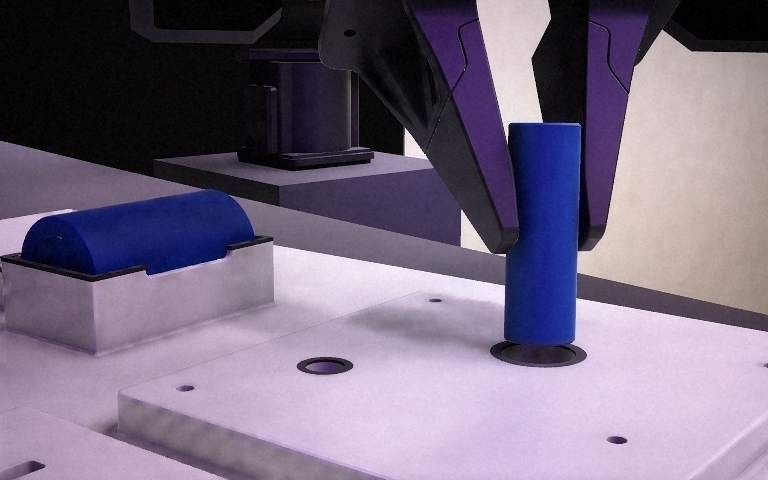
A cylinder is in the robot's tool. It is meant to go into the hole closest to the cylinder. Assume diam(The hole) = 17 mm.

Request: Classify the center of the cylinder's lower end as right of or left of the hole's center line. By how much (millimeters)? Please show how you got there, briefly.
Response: Lower end at (539, 340), hole at (538, 352)
Gap along the axis ≈ 3.1 mm
Pushed straight in, it lands at (538, 352)
Its miss has a component of 0.7 px right
Scale that way ≈ 4.42 px/mm
Offset = 0.7 / 4.42 = 0.2 mm
=> Right, 0.2 mm
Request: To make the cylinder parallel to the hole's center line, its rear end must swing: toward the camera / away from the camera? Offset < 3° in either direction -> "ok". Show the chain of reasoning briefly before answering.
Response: Lower end at (539, 340)
30 mm back along its center line: (542, 208)
If it were straight, that would be at (543, 210)
The difference has a component of 2.5 px away from the camera
At about 0.77 px/mm, that's 2.5 / 0.77 = 3.2 mm
Its rear end leans asin(3.2 / 30) = 6° that way, so its lower end points toward the camera
=> Toward
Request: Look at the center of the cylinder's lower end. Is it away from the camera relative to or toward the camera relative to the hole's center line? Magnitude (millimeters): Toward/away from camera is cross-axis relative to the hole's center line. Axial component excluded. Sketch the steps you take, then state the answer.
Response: Lower end at (539, 340), hole at (538, 352)
Gap along the axis ≈ 3.1 mm
Pushed straight in, it lands at (538, 352)
Its miss has a component of 0.6 px toward the camera
Scale that way ≈ 1.3 px/mm
Offset = 0.6 / 1.3 = 0.5 mm
=> Toward, 0.5 mm
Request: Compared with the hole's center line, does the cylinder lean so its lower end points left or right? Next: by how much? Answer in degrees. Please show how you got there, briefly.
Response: Lower end at (539, 340)
30 mm back along its center line: (542, 208)
If it were straight, that would be at (543, 210)
The difference has a component of 1.5 px left
At about 4.51 px/mm, that's 1.5 / 4.51 = 0.3 mm
Its rear end leans asin(0.3 / 30) = 1° that way, so its lower end points right
=> Right, 1°
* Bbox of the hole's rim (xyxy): [500, 341, 575, 363]
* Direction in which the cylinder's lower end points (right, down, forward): [-0.01, 1.00, 0.09]
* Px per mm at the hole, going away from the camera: 1.3
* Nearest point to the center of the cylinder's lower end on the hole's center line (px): (538, 339)
